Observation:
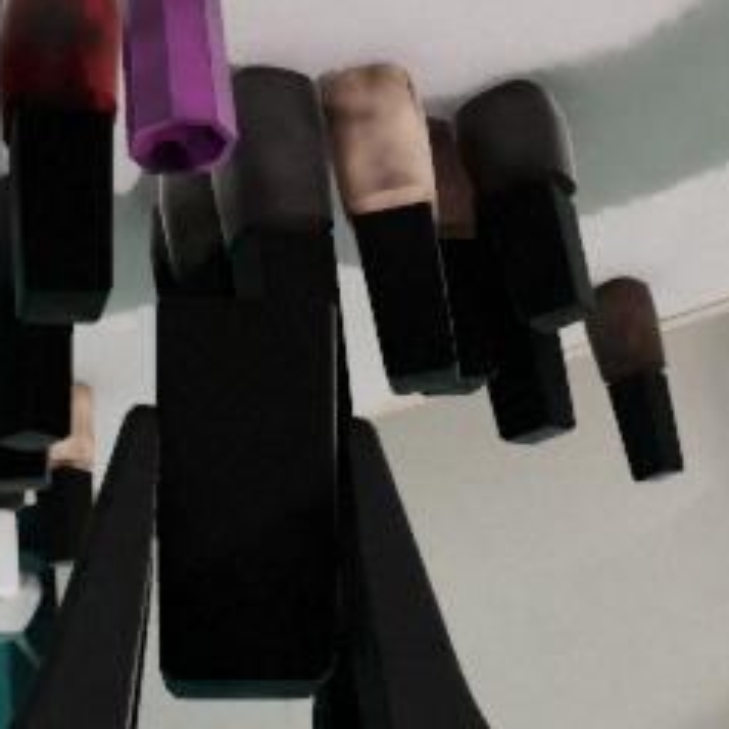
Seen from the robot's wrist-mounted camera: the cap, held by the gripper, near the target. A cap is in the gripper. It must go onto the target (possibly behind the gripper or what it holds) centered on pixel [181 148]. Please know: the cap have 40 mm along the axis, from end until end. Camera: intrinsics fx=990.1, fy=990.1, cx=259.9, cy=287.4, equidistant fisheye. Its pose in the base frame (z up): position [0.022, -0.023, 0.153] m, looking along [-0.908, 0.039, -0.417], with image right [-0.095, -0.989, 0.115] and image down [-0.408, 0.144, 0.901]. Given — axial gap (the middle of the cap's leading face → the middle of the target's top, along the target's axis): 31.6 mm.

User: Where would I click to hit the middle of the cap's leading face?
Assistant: (242, 341)

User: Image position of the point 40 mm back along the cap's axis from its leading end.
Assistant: (245, 690)

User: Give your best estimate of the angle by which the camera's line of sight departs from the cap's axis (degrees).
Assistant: 62°

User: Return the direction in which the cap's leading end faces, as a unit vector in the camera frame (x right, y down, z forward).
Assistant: [-0.01, -0.85, 0.52]

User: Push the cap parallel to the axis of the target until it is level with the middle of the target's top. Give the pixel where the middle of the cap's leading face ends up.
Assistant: (217, 117)

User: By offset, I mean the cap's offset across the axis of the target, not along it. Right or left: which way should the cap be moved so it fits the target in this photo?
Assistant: left

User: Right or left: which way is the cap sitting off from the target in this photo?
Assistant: right

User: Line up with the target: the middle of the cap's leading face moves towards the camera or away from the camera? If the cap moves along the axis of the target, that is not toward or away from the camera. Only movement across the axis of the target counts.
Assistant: away

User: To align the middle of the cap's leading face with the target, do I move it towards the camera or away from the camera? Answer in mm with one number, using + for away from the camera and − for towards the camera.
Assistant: 6

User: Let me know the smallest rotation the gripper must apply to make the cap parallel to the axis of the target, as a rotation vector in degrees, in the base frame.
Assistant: [5, -7, 0]

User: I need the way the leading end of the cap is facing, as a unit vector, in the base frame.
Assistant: [-0.13, -0.09, -0.99]

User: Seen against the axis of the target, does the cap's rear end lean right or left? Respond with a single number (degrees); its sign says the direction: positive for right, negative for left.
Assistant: -6

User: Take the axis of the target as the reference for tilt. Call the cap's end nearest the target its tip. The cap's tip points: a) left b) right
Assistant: b

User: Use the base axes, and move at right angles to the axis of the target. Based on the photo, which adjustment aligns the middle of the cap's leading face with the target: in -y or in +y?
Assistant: +y

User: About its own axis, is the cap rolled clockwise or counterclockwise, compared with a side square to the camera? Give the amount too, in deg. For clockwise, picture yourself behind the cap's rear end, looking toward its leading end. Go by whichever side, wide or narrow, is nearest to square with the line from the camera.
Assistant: clockwise, 2°

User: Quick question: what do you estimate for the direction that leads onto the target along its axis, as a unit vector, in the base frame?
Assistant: [0.00, 0.00, -1.00]

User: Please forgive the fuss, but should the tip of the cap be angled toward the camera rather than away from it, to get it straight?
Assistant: Yes

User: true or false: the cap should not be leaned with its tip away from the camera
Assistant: true
